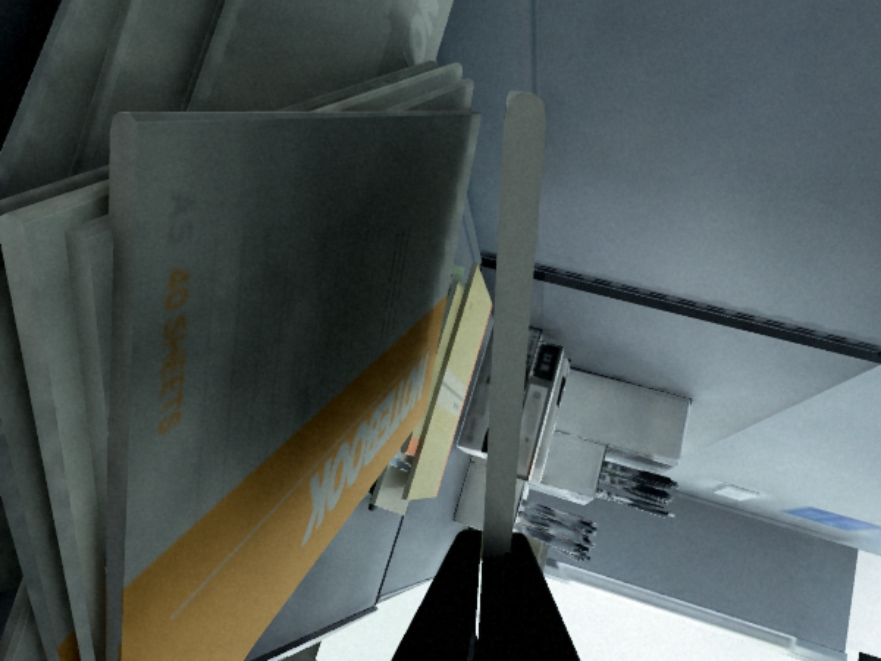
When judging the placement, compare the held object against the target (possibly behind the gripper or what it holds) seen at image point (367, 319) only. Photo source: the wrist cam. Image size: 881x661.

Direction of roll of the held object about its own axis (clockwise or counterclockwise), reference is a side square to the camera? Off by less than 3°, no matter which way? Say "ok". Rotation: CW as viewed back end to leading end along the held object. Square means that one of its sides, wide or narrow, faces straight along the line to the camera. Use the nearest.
Counterclockwise
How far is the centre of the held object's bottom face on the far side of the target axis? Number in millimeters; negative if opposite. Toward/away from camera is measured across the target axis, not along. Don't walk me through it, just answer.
-5.7
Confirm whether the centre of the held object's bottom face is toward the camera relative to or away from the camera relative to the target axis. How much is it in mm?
Toward, 5.7 mm
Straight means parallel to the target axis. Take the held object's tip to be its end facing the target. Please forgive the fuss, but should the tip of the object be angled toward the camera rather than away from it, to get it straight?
No
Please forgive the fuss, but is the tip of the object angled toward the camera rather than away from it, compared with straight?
Yes
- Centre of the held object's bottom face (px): (493, 353)
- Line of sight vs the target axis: 71.6°
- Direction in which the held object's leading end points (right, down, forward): [-1.00, -0.05, 0.04]
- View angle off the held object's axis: 89.9°
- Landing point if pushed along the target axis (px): (361, 318)
